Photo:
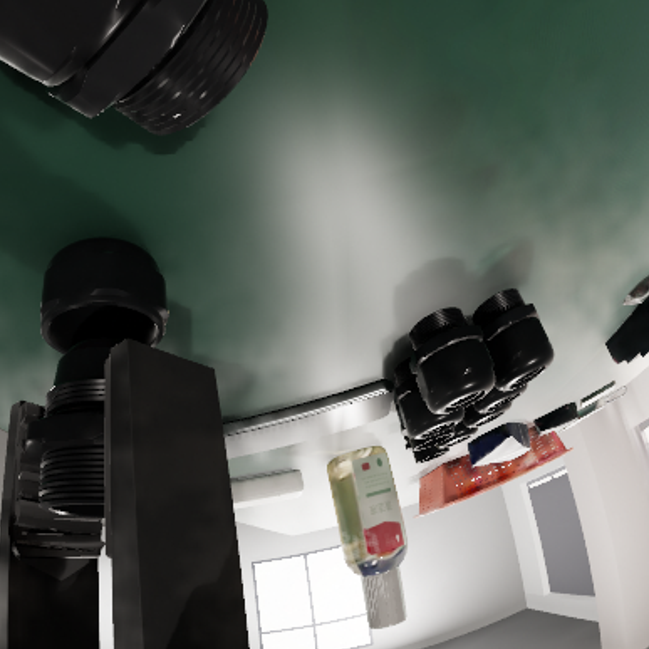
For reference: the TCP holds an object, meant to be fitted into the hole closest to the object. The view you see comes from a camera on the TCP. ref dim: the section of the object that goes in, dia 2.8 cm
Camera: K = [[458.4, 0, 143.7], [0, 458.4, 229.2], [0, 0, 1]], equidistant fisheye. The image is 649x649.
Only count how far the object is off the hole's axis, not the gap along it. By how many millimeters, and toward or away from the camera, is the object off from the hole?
3.3 mm toward the camera.
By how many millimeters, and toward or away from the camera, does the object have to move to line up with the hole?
3.3 mm away from the camera.
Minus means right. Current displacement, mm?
-0.9 mm
